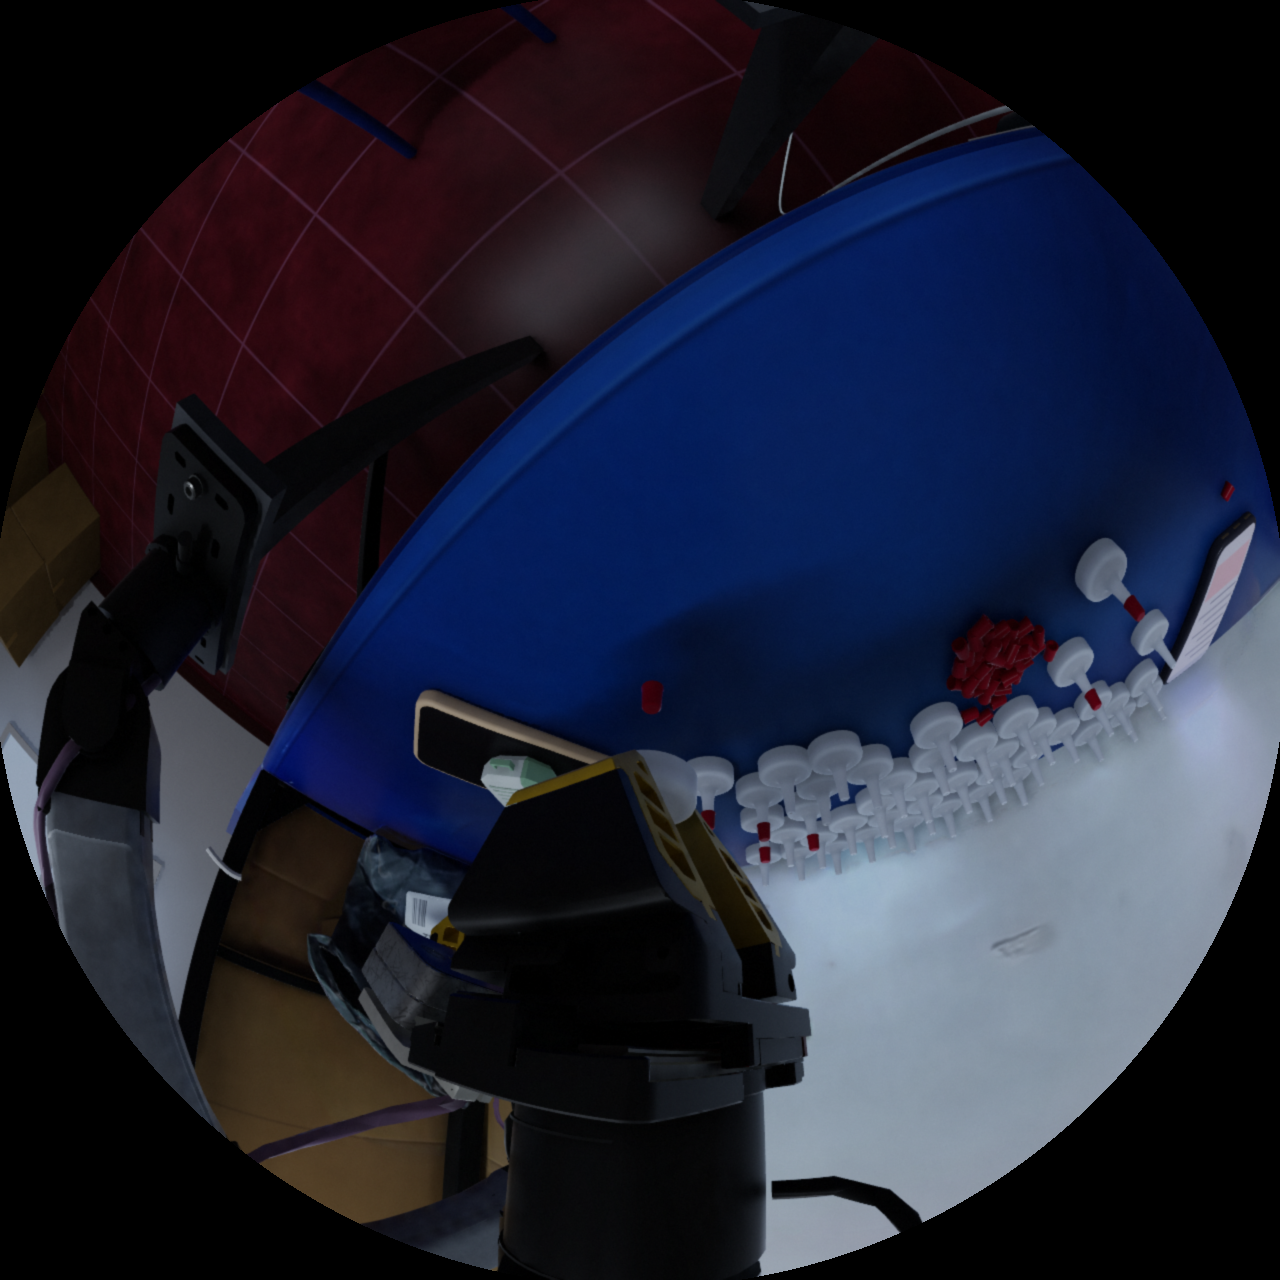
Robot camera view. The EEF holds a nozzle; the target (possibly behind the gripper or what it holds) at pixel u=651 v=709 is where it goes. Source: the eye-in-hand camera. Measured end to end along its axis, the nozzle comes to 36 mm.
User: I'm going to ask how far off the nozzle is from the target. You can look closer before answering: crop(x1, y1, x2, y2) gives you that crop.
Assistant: crop(580, 680, 730, 830)
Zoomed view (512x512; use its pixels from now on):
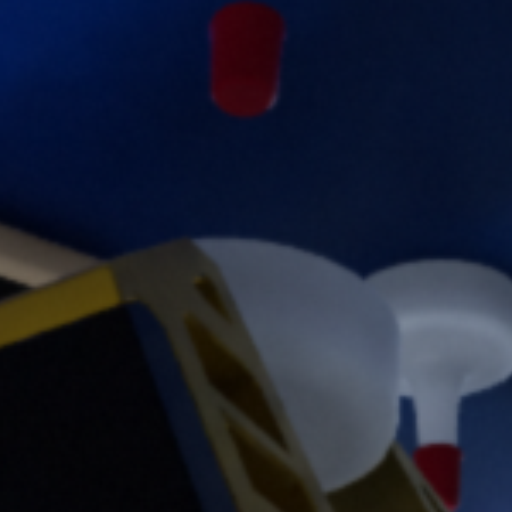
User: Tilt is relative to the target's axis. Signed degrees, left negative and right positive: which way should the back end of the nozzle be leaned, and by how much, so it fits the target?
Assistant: +3°
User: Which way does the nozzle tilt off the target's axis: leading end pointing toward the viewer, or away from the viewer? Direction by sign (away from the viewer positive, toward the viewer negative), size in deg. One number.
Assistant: 5
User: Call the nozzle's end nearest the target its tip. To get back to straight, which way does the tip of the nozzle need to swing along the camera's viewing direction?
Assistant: Toward the camera
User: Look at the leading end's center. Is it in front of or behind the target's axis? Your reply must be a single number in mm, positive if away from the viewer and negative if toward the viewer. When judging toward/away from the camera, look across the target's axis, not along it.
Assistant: 6.2
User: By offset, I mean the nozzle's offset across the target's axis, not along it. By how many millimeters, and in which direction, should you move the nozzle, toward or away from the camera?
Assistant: 6.2 mm toward the camera
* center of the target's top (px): (243, 100)
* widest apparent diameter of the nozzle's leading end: 321 px
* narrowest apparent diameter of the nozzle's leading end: 179 px
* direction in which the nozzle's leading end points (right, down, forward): [0.11, -0.61, 0.78]
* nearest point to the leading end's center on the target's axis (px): (230, 304)
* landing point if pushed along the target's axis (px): (251, 135)
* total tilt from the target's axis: 6°
